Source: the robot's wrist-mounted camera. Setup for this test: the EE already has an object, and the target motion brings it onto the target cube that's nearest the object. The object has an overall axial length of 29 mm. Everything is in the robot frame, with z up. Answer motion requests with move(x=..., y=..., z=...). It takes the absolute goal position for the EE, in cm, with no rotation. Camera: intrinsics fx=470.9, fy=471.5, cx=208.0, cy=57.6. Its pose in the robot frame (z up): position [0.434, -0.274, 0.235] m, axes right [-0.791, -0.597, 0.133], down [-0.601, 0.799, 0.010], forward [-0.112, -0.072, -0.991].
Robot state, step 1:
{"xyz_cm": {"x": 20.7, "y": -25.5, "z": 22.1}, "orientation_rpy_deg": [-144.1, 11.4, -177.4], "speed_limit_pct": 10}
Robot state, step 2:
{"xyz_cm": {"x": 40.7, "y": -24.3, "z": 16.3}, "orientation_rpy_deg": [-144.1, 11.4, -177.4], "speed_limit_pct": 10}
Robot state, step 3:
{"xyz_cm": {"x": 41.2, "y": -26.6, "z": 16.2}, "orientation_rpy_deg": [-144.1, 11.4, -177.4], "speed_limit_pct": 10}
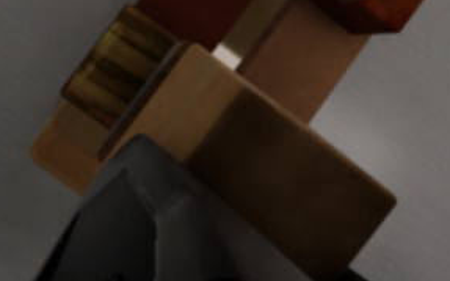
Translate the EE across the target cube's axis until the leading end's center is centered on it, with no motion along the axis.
move(x=41.3, y=-26.6, z=16.2)
